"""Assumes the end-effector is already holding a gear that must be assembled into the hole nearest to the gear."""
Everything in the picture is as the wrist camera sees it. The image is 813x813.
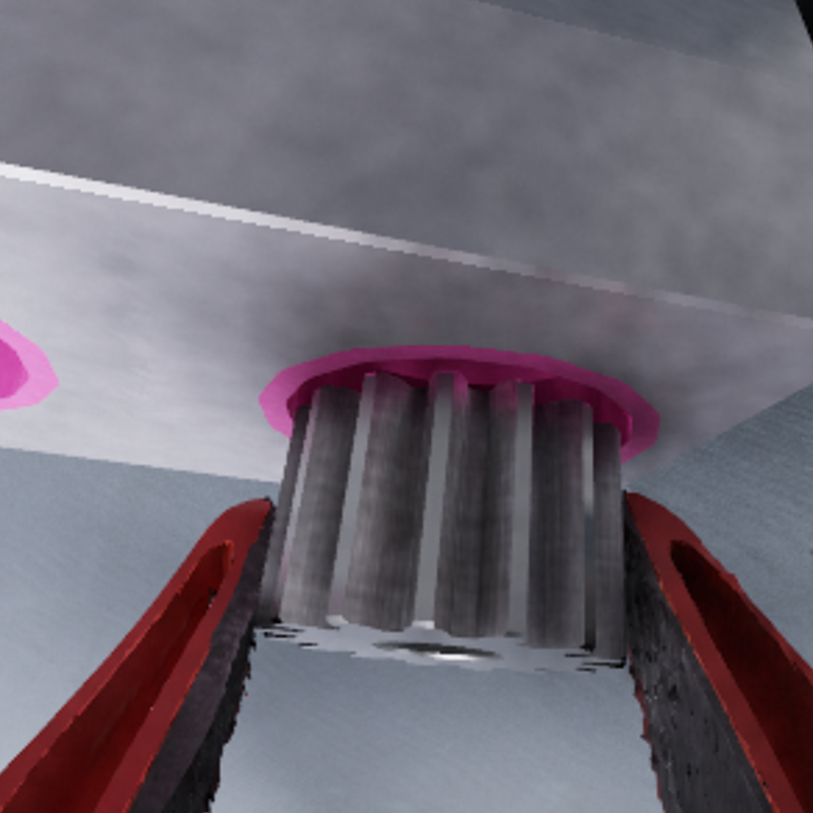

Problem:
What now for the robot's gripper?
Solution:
It's lined up and straight, so guide it straight in.
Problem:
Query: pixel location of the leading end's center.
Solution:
[457, 434]
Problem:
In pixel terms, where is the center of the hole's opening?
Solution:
[458, 428]
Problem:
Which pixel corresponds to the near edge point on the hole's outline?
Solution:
[462, 358]
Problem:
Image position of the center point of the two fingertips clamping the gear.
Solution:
[450, 502]
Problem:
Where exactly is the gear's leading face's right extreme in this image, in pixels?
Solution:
[618, 448]
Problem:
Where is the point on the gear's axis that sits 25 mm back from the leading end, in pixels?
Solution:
[439, 645]
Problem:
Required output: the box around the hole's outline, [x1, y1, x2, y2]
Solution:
[287, 358, 631, 476]
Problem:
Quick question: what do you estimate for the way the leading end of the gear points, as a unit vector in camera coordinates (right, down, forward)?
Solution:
[0.08, -0.84, 0.54]
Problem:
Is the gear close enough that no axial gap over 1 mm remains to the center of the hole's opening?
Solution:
Yes
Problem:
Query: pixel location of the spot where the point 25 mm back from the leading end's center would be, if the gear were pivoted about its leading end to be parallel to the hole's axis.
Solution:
[444, 646]
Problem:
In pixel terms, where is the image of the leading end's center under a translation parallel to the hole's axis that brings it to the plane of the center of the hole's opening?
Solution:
[457, 427]
